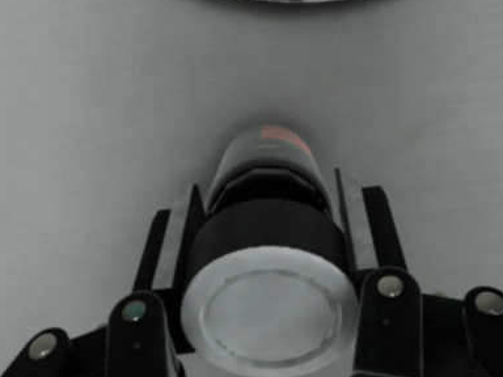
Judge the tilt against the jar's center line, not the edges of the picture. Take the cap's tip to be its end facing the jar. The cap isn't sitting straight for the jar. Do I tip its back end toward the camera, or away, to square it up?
Toward
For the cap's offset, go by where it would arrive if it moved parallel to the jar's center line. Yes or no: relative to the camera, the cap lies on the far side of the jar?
Yes
